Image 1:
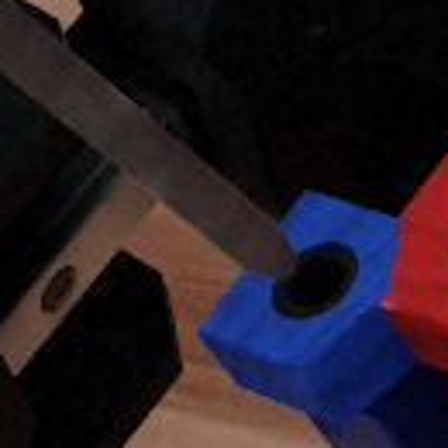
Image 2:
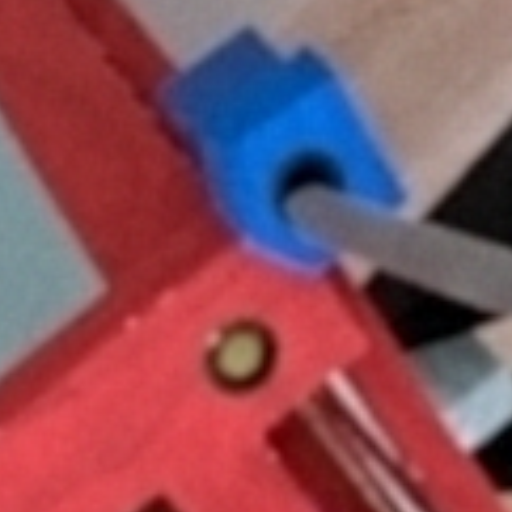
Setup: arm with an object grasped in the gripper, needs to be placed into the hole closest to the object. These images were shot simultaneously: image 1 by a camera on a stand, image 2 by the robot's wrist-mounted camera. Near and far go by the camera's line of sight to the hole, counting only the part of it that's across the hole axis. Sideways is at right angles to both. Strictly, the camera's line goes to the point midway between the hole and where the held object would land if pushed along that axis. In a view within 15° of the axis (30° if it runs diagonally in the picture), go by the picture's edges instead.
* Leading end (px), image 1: x=289, y=270
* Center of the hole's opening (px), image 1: x=314, y=280
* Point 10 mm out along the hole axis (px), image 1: x=257, y=203
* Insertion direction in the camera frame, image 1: [0.46, 0.62, 0.63]
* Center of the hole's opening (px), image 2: x=307, y=188
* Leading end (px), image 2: x=296, y=206
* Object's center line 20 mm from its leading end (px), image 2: x=403, y=246
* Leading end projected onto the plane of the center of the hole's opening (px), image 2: x=278, y=185
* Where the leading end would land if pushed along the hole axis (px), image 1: x=317, y=307
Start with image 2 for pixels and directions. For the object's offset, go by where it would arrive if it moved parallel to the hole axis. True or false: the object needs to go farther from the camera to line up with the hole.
True
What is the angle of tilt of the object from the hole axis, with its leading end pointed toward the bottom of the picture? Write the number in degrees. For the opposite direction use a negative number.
12.8
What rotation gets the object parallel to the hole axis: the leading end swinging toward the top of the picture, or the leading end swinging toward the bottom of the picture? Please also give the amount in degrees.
Up, 12.8°
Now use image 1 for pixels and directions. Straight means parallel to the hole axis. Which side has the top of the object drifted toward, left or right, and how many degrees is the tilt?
Left, 11.8°
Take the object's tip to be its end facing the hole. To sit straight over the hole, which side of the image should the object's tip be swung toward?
Left
